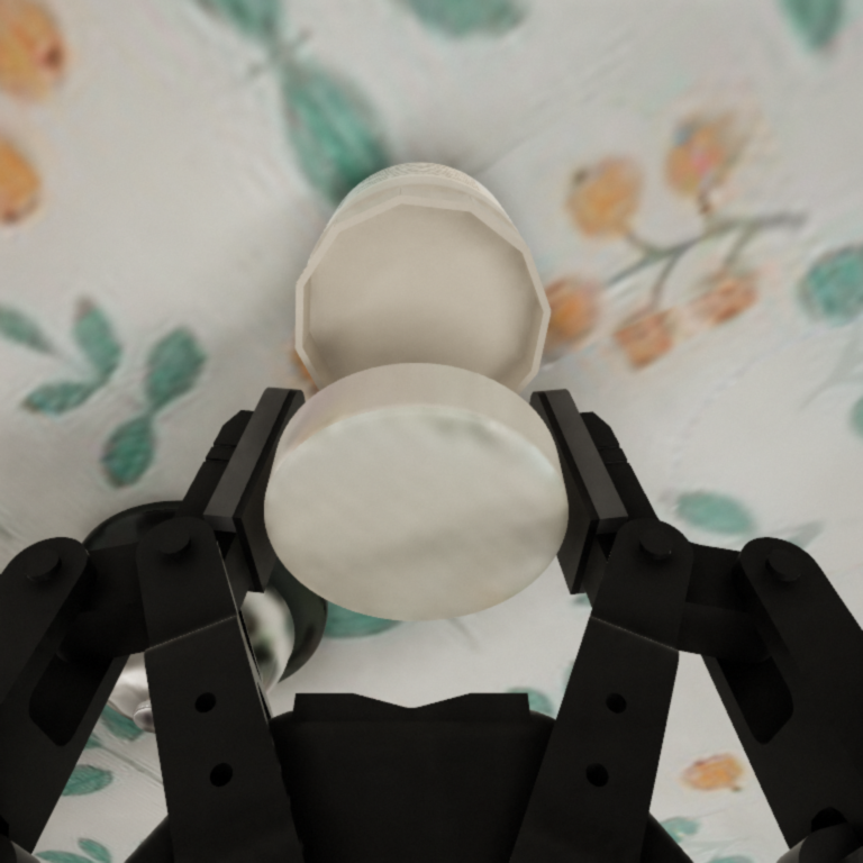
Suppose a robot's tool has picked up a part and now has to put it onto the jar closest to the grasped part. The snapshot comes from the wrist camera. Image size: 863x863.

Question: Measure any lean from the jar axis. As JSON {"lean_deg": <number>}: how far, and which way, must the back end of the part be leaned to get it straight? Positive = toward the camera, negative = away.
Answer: {"lean_deg": 9}
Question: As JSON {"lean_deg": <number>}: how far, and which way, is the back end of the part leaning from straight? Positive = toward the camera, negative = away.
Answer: {"lean_deg": -9}
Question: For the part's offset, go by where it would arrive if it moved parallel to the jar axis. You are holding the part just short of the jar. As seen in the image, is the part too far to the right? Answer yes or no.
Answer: No
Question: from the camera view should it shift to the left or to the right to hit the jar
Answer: to the right
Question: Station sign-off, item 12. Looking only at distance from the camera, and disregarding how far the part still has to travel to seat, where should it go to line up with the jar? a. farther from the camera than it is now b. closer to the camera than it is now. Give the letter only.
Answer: b
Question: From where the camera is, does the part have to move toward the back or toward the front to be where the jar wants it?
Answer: front
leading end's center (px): (417, 482)
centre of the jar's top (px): (422, 329)
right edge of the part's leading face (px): (558, 482)
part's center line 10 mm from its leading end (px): (416, 519)
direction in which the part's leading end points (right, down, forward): [-0.01, -0.61, 0.79]
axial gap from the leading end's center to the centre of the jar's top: 10.8 mm
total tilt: 9 deg
